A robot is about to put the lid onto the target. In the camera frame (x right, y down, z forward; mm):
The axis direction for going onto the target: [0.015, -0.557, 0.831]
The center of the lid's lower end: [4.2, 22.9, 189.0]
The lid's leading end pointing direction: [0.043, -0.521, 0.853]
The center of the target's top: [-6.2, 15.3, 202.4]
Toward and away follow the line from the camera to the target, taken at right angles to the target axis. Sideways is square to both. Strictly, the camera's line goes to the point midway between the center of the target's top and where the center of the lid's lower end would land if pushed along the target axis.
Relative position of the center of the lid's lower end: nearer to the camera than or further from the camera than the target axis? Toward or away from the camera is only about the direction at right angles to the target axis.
nearer

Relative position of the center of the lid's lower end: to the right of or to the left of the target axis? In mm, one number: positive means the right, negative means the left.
11

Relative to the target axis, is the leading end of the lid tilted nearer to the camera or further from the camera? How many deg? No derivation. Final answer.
2 degrees further

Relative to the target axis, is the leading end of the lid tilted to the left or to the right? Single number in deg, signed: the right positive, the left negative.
2
